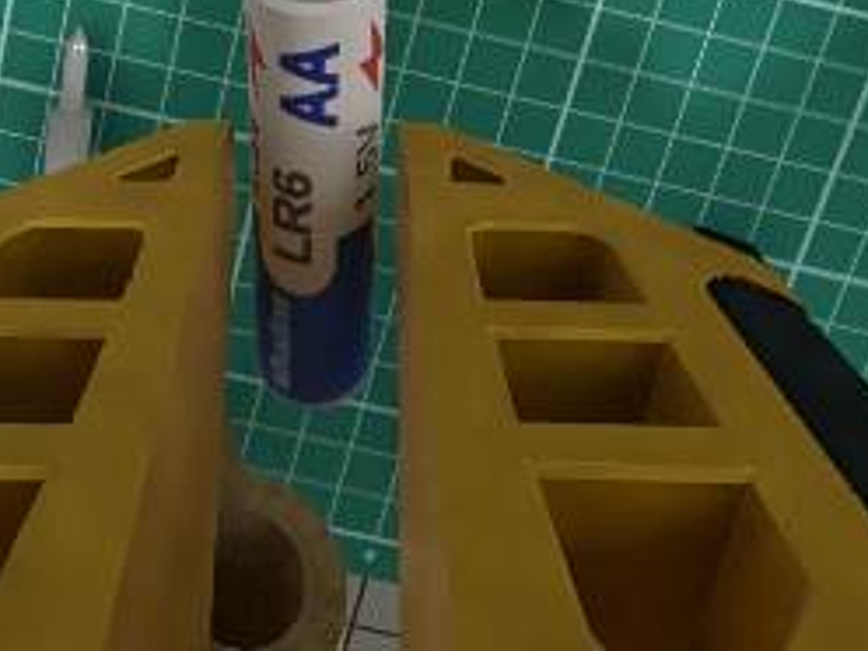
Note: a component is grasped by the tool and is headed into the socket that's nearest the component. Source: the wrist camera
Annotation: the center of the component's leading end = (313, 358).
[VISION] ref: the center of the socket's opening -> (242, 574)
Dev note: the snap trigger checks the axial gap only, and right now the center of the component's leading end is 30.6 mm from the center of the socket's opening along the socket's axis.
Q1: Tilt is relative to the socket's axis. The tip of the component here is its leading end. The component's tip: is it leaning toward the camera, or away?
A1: away

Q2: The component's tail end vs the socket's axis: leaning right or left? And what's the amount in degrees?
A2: 10° left

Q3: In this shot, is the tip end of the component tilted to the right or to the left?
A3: It's tilted to the right.

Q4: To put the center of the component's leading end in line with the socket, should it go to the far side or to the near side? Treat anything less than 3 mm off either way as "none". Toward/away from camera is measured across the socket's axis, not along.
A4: none

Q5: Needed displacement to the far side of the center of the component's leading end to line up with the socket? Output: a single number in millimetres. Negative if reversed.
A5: -1

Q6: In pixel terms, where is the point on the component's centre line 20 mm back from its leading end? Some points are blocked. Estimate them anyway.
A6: (314, 218)

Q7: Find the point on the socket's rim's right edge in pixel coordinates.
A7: (304, 599)

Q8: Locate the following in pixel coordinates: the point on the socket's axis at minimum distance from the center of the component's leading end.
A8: (299, 356)

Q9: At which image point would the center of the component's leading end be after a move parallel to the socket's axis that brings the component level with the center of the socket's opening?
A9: (256, 575)

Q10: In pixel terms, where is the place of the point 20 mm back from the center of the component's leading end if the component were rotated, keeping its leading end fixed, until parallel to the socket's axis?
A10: (355, 200)
